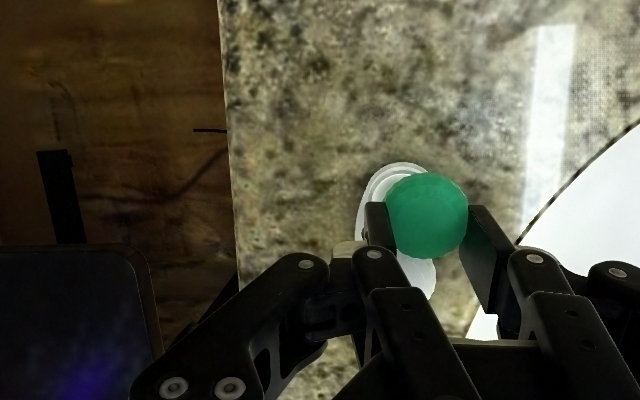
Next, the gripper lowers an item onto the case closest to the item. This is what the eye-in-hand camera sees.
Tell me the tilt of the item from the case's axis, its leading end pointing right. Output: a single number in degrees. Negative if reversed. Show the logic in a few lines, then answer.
Leading end at (423, 213)
10 mm back along its center line: (426, 224)
If it were straight, that would be at (425, 221)
The difference has a component of 0.4 px right
At about 2.94 px/mm, that's 0.4 / 2.94 = 0.1 mm
Its back end leans asin(0.1 / 10) = 1° that way, so its leading end points left
Final answer: -1
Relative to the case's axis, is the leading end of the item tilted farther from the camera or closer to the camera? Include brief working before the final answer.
If it were straight, the item would be seen about 17° from end-on
It's seen about 24° from end-on
Its back end leans 24 - 17 = 7° farther from the camera, so its leading end points closer to the camera
Final answer: Closer
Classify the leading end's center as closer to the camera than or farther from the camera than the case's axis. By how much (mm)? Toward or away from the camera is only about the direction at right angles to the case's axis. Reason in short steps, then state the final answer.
Leading end at (423, 213), case at (402, 203)
Gap along the axis ≈ 10.2 mm
Pushed straight on, it lands at (421, 205)
Its miss has a component of 5.1 px farther from the camera
Scale that way ≈ 2.47 px/mm
Offset = 5.1 / 2.47 = 2.1 mm
Final answer: 2.1 mm farther
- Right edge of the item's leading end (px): (467, 205)
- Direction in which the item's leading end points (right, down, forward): [0.10, -0.36, 0.93]
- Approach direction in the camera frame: [0.14, -0.26, 0.96]
